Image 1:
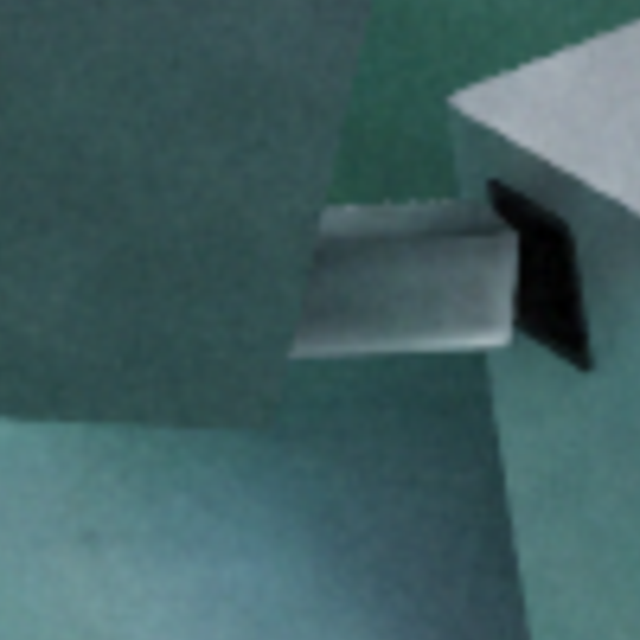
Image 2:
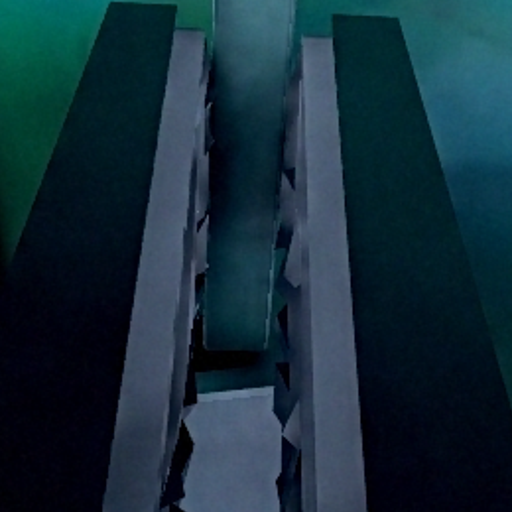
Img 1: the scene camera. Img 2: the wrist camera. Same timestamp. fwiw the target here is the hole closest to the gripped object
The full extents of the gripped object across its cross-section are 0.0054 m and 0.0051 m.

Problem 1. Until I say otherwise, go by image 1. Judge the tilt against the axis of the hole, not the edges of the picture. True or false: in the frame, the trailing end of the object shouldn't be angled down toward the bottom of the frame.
False

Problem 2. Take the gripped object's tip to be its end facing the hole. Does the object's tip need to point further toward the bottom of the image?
No

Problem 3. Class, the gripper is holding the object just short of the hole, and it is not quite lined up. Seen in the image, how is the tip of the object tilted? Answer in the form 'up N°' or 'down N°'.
down 17.6°

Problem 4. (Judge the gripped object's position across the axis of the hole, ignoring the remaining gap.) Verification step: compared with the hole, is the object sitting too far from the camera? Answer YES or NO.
YES

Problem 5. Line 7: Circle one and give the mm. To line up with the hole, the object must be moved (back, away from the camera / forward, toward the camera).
Forward, toward the camera, 1.7 mm

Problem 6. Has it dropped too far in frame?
No

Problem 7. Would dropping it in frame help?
Yes

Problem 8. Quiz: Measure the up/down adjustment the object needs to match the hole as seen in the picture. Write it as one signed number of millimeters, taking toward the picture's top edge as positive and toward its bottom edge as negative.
-0.9 mm
